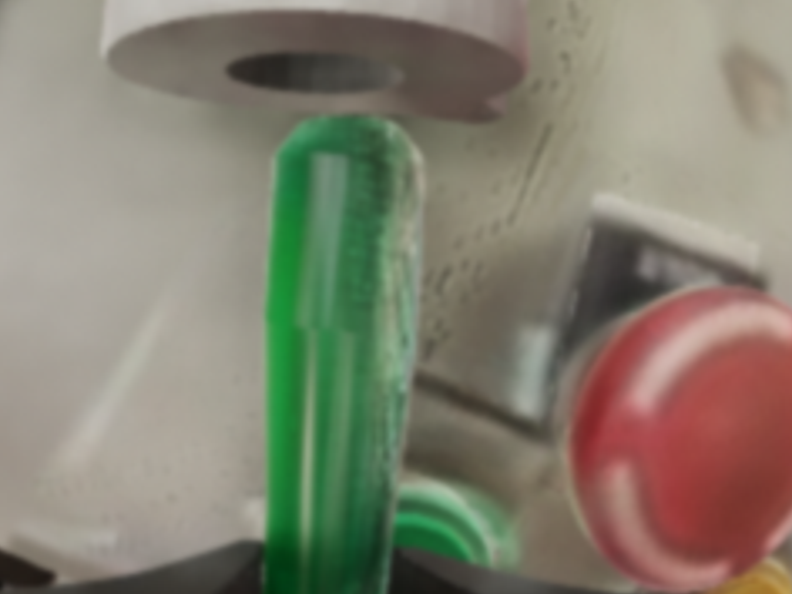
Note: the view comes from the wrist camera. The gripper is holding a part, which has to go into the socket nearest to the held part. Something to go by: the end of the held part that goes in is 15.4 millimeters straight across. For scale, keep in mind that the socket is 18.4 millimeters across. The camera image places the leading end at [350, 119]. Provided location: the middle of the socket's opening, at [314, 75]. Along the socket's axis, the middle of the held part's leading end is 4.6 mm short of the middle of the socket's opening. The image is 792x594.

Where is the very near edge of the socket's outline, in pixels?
[312, 51]
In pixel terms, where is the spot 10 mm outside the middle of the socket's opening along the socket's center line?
[311, 171]
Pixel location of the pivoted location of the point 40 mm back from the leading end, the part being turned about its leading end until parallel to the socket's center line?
[332, 505]
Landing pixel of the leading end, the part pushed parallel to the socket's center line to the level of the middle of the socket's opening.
[351, 74]
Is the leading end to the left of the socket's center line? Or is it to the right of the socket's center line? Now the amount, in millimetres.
right, 3.8 mm
